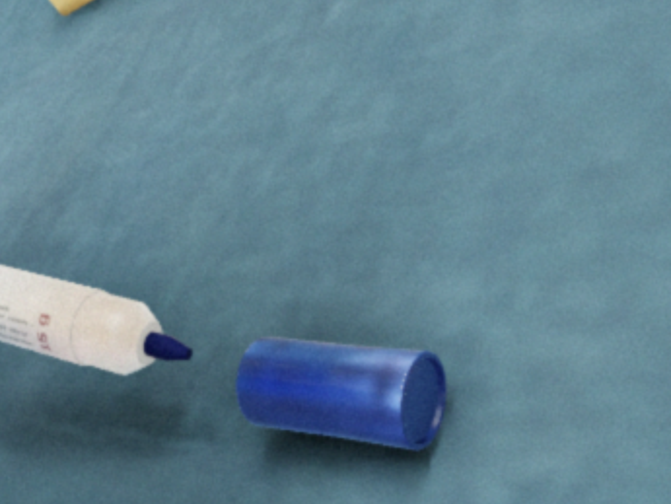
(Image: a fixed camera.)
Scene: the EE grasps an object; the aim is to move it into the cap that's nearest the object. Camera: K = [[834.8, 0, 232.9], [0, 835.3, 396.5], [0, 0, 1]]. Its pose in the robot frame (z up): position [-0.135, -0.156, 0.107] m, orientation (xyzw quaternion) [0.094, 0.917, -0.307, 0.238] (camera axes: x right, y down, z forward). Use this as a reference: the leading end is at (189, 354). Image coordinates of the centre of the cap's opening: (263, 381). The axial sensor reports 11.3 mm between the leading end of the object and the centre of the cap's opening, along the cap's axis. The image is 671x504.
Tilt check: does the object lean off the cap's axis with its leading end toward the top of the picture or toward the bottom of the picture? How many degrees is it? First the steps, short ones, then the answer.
Leading end at (189, 354)
30 mm back along its center line: (51, 316)
If it were straight, that would be at (74, 342)
The difference has a component of 22.2 px toward the top of the picture
At about 5.29 px/mm, that's 22.2 / 5.29 = 4.2 mm
Its tail end leans asin(4.2 / 30) = 8° that way, so its leading end points toward the bottom of the picture
Answer: Down, 8°

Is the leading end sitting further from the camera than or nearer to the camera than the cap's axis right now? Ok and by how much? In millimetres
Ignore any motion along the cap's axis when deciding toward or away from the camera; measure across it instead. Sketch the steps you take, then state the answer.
Leading end at (189, 354), cap at (263, 381)
Gap along the axis ≈ 11.3 mm
Pushed straight in, it lands at (240, 359)
Its miss has a component of 25.0 px nearer to the camera
Scale that way ≈ 3.71 px/mm
Offset = 25.0 / 3.71 = 6.7 mm
Answer: Nearer, 6.7 mm

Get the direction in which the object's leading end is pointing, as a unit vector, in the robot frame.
[-0.84, 0.48, -0.27]

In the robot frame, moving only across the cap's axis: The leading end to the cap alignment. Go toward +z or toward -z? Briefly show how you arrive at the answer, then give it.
Move toward the bottom of the picture ≈ 3.1 mm, along [0.43, 0.76, -0.48]
Move further from the camera ≈ 6.7 mm, along [-0.24, -0.42, -0.88]
z: 3.1 × -0.48 + 6.7 × -0.88 = -7.4 mm
Answer: -z

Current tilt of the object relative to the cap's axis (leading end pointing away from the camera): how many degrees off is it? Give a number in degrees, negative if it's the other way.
+14

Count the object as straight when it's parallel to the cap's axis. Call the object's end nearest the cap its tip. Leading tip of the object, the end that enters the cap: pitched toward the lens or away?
Away

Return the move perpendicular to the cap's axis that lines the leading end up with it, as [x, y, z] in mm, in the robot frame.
[-0.3, -0.4, -7.4]
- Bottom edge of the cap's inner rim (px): (258, 421)
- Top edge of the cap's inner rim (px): (267, 340)
